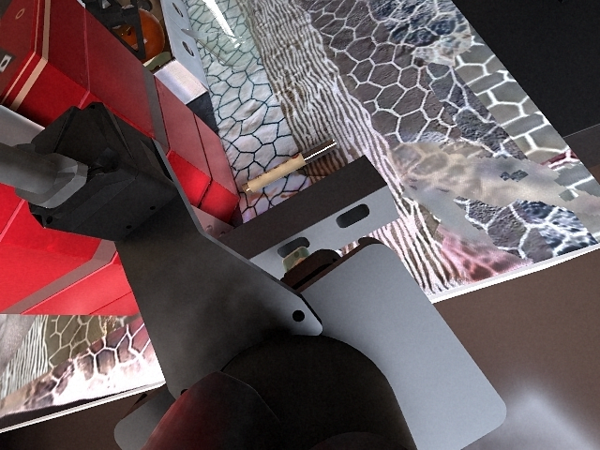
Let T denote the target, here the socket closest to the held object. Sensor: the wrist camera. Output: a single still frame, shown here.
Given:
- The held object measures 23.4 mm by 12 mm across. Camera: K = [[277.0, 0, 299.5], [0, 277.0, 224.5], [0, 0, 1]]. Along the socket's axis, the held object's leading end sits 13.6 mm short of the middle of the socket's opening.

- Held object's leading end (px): (295, 256)
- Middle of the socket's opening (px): (293, 247)
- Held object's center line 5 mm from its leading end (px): (296, 260)
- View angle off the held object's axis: 40 degrees
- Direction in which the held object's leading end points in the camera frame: [-0.24, -0.51, 0.83]
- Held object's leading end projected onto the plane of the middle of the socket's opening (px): (292, 244)
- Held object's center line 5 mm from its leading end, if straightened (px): (296, 261)
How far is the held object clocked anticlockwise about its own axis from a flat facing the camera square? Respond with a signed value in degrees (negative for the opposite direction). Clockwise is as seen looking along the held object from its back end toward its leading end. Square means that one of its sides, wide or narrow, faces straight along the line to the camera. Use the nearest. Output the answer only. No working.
19
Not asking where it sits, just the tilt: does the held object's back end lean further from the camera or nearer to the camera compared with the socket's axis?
Nearer
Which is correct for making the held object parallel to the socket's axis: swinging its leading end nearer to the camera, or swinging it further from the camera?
Nearer
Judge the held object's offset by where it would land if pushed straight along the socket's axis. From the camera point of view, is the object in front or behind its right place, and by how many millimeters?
In front, 5 mm
